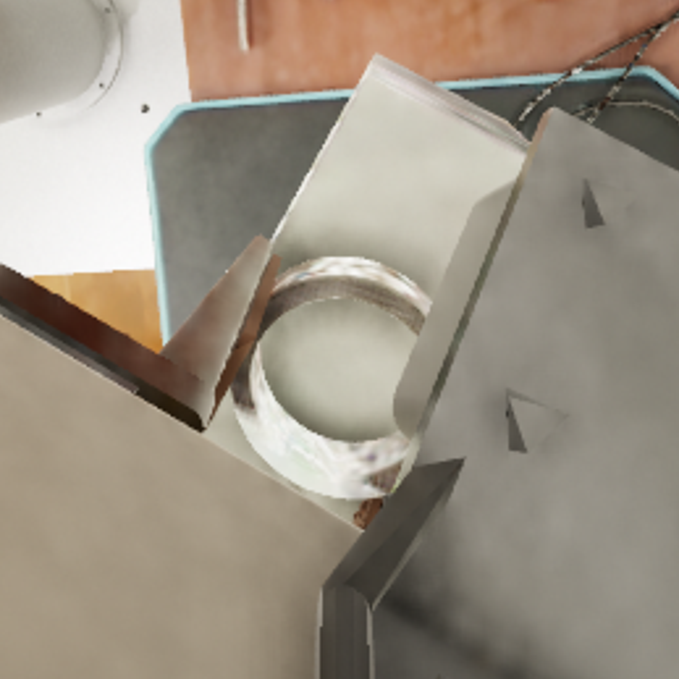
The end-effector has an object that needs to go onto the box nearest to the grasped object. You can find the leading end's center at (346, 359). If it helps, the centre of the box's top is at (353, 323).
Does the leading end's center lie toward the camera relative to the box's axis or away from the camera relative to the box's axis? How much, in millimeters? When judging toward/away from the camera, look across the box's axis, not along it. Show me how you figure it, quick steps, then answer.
Leading end at (346, 359), box at (353, 323)
Gap along the axis ≈ 3.6 mm
Pushed straight on, it lands at (347, 351)
Its miss has a component of 28.6 px away from the camera
Scale that way ≈ 4.51 px/mm
Offset = 28.6 / 4.51 = 6.3 mm
So: away, 6.3 mm
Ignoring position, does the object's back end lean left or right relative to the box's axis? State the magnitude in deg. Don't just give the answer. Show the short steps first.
Leading end at (346, 359)
10 mm back along its center line: (342, 385)
If it were straight, that would be at (342, 384)
The difference has a component of 0.6 px right
At about 5.2 px/mm, that's 0.6 / 5.2 = 0.1 mm
Its back end leans asin(0.1 / 10) = 1° that way, so its leading end points left
So: right, 1°
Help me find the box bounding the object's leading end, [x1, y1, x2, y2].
[242, 255, 454, 460]
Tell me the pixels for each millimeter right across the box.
4.8
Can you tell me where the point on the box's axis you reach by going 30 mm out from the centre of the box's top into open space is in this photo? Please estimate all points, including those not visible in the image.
(340, 399)
